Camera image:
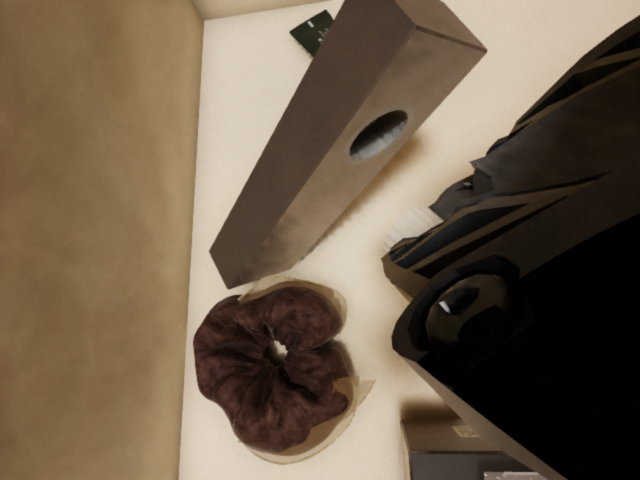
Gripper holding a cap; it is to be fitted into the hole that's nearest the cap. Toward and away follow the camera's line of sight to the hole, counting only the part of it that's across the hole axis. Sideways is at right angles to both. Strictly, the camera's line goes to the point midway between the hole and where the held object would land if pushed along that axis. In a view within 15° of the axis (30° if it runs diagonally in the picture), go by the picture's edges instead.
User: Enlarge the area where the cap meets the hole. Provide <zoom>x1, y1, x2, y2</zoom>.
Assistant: <zoom>230, 60, 470, 300</zoom>
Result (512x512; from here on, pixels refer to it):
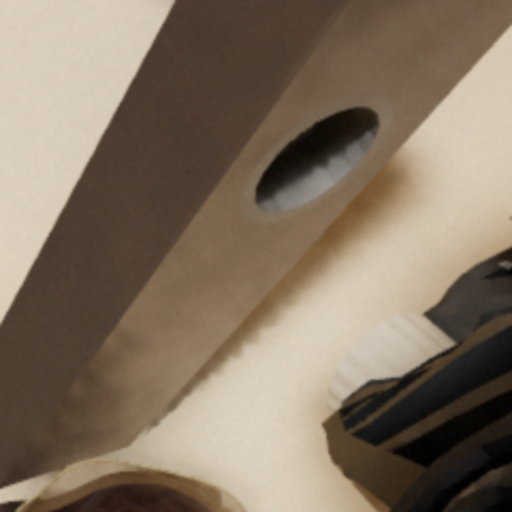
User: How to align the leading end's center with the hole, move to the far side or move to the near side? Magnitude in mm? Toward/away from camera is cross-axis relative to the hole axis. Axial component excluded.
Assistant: 5.4 mm to the far side
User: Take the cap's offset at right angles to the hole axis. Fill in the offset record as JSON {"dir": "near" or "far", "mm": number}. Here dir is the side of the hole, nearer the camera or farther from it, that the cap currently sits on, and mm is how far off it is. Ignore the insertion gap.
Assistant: {"dir": "near", "mm": 5.4}
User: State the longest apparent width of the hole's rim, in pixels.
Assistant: 150
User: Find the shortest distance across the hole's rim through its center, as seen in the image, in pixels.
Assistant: 60
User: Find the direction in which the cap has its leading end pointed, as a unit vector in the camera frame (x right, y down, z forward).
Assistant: [-0.51, -0.56, 0.66]
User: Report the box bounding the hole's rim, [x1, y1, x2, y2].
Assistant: [255, 107, 378, 212]
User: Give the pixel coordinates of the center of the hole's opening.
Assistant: (316, 163)
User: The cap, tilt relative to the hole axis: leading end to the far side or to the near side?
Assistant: far side
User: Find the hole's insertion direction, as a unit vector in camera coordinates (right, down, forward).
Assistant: [-0.49, -0.82, 0.28]
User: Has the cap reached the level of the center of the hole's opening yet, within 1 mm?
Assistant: no
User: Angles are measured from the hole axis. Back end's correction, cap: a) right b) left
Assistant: b
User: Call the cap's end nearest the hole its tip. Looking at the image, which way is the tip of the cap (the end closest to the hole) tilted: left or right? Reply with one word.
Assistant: left
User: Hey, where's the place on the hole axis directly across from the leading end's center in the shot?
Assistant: (444, 339)
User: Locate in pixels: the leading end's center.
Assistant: (380, 371)
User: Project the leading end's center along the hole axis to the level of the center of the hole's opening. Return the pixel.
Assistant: (254, 187)
